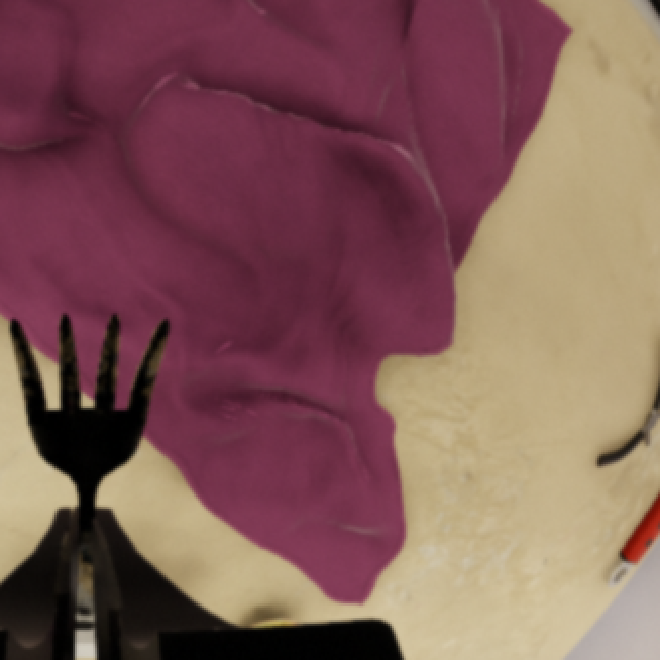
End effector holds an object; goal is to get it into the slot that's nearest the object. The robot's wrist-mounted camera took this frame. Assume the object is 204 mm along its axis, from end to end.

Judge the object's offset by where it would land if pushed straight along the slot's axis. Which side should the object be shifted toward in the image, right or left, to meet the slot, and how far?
Left, 1.7 mm

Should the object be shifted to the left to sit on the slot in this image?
Yes

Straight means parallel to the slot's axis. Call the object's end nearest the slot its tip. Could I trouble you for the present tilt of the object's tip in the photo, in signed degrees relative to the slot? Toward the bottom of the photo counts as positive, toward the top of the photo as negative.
-3.3°

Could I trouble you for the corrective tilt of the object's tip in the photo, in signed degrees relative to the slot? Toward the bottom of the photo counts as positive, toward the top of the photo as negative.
+3.3°

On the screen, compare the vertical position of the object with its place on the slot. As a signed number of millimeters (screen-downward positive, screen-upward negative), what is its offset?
-4.8 mm
